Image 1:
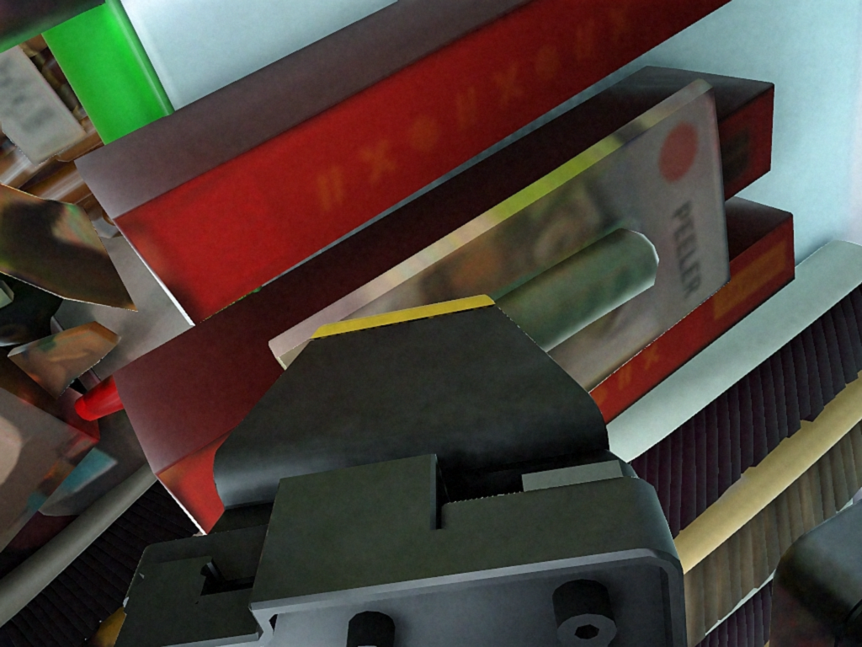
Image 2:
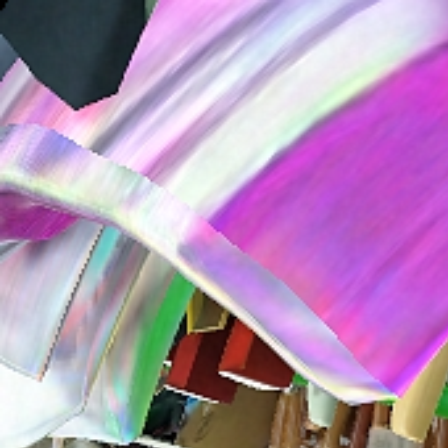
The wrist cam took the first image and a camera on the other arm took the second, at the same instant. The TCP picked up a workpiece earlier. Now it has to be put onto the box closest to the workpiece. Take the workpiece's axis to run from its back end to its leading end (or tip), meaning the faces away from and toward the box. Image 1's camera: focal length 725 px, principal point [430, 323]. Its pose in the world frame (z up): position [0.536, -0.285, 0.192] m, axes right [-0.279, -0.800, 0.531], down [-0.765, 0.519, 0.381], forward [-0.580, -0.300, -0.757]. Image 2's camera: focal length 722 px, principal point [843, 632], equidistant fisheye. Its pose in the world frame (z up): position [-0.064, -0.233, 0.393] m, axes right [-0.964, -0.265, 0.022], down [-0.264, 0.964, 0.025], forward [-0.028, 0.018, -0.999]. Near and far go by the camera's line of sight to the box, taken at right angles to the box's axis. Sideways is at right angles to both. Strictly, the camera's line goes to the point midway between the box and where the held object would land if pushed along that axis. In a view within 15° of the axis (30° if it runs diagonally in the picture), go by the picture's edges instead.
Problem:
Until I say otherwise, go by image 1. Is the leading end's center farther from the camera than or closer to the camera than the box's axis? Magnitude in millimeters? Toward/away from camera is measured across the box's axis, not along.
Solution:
Farther, 2 mm

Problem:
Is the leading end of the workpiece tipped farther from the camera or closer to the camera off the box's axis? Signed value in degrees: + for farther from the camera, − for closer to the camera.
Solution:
1

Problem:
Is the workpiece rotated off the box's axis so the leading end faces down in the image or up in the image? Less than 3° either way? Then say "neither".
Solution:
neither
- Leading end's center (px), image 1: [539, 298]
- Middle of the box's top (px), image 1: [526, 291]
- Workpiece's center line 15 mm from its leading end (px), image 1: [576, 318]
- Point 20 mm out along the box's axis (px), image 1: [576, 318]
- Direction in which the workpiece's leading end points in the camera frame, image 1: [-0.52, -0.38, 0.77]
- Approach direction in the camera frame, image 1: [-0.53, -0.38, 0.76]
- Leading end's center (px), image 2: [224, 247]
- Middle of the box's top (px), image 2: [224, 251]
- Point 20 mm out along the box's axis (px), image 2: [207, 241]
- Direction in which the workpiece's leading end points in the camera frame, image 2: [-0.01, -0.03, 1.00]
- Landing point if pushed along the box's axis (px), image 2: [227, 249]
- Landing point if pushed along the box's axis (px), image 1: [531, 294]

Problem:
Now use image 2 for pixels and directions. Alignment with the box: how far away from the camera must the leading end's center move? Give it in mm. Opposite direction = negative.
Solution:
1

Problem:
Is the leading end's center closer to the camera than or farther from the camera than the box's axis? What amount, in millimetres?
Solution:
Closer, 1 mm
